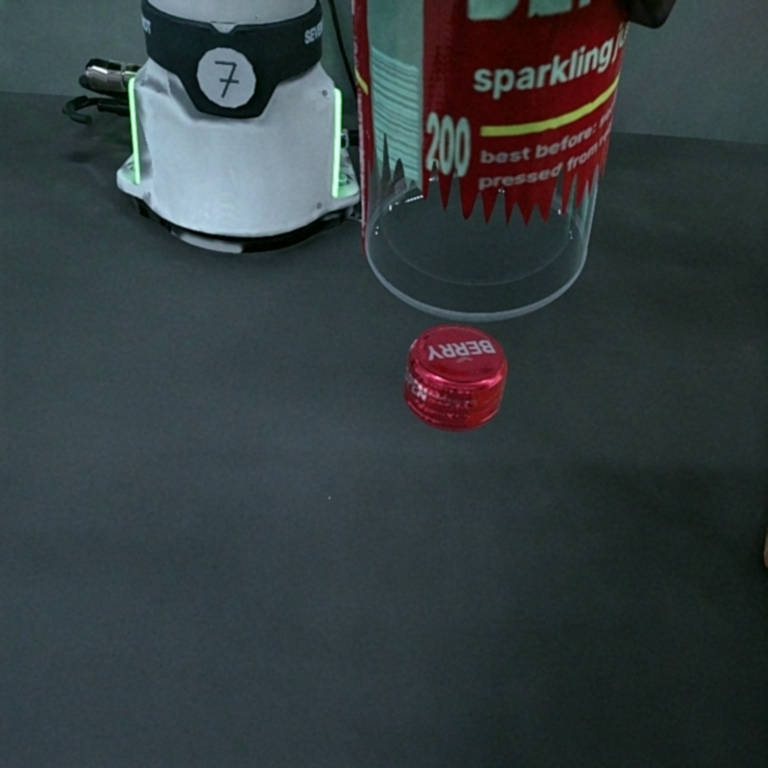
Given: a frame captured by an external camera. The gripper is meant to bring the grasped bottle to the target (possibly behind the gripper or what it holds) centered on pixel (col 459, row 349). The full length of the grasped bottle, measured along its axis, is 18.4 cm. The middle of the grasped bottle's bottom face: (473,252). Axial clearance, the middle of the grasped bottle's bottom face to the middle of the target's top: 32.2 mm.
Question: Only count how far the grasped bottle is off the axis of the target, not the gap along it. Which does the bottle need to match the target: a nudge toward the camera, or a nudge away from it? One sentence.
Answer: It needs a nudge away from the camera.
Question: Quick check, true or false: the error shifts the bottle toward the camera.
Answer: True
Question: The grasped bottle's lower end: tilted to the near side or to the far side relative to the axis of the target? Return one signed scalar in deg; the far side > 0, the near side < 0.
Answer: 11
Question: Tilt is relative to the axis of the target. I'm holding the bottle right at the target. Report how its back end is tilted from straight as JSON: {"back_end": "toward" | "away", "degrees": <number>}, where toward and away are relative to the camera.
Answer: {"back_end": "toward", "degrees": 11}
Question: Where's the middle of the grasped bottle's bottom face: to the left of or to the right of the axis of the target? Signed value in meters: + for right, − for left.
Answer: -0.0012
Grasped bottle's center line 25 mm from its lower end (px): (479,168)
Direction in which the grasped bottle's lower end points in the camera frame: [0.04, 0.63, 0.78]
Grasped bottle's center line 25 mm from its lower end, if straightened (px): (491,158)
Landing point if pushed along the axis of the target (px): (454,353)
